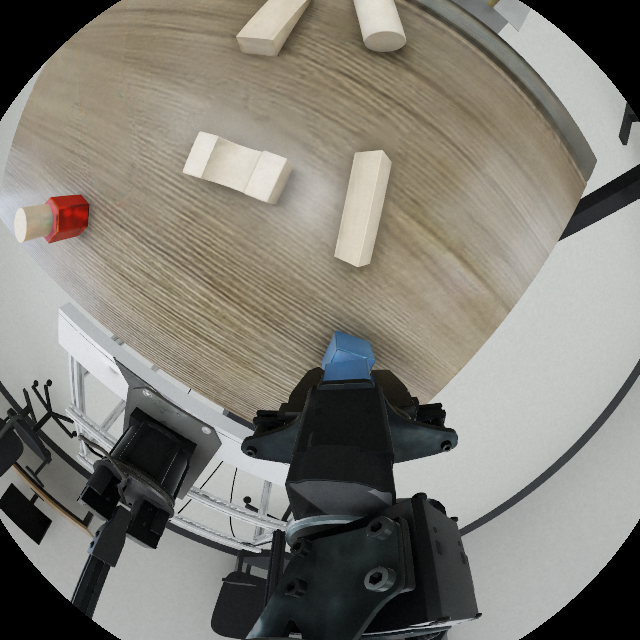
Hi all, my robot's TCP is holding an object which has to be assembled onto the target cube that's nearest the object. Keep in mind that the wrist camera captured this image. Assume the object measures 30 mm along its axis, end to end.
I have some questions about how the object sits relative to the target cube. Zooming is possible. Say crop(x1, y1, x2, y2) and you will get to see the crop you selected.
crop(270, 320, 380, 430)
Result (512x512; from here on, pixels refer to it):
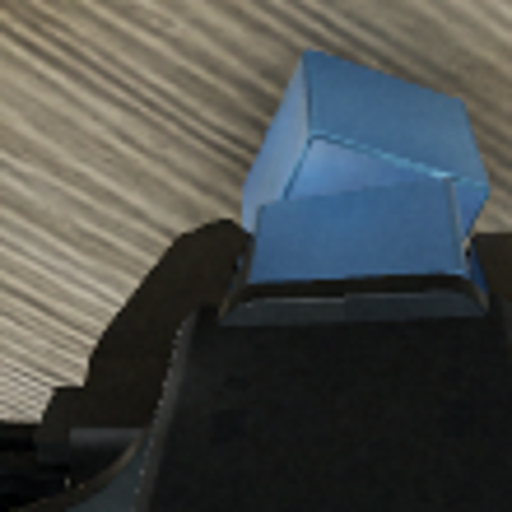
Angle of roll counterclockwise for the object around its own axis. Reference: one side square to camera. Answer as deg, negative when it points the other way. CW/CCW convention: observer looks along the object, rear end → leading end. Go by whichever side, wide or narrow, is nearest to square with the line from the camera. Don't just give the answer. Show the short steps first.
Across its leading end, its midline runs from (272, 285) to (465, 257)
Square to the camera, that would run from (271, 272) to (465, 271)
So it's rolled about 9° counterclockwise
=> 9
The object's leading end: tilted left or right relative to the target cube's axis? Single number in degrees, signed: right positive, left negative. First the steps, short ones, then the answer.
Leading end at (368, 272)
10 mm back along its center line: (368, 305)
If it were straight, that would be at (373, 313)
The difference has a component of 4.1 px left
At about 7.01 px/mm, that's 4.1 / 7.01 = 0.6 mm
Its rear end leans asin(0.6 / 10) = 3° that way, so its leading end points right
=> 3
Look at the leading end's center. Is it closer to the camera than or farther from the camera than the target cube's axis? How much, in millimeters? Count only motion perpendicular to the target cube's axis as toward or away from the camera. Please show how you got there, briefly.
Leading end at (368, 272), target cube at (364, 241)
Gap along the axis ≈ 4.1 mm
Pushed straight on, it lands at (366, 256)
Its miss has a component of 15.2 px farther from the camera
Scale that way ≈ 5.32 px/mm
Offset = 15.2 / 5.32 = 2.9 mm
=> farther, 2.9 mm
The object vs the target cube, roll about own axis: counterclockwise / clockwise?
counterclockwise
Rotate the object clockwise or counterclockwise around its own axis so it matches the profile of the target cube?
clockwise
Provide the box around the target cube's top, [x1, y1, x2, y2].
[236, 129, 496, 339]
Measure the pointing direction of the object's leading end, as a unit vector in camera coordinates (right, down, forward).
[0.10, -0.27, 0.96]
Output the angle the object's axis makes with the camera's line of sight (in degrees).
29°
